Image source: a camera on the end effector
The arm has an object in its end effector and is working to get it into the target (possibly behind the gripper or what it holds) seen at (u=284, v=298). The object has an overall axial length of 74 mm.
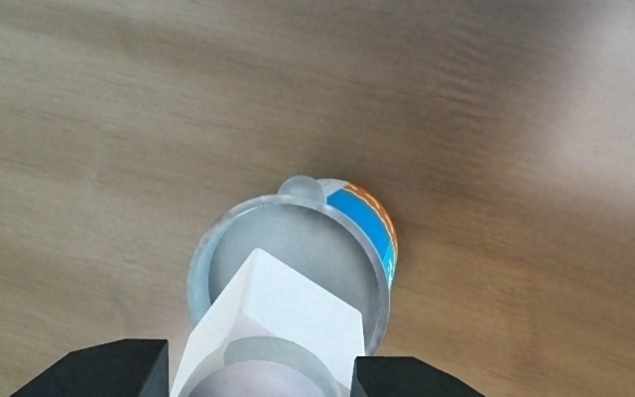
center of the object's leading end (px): (277, 326)
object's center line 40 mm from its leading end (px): (266, 376)
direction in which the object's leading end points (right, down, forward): [-0.02, -0.02, 1.00]
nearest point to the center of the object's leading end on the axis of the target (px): (264, 321)
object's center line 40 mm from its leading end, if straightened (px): (227, 392)
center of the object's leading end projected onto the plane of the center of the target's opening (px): (296, 302)
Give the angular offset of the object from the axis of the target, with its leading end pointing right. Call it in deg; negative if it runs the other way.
-12
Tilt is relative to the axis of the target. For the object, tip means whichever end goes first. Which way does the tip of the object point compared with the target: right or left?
Left
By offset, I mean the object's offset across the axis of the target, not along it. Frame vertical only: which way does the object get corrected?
Toward the top
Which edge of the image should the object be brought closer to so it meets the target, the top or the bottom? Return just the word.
top
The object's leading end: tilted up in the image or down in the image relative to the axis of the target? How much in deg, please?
down, 5°
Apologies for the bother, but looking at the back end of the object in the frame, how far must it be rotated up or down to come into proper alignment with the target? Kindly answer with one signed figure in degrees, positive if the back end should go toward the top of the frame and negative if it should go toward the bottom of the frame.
-5°
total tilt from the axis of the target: 13°
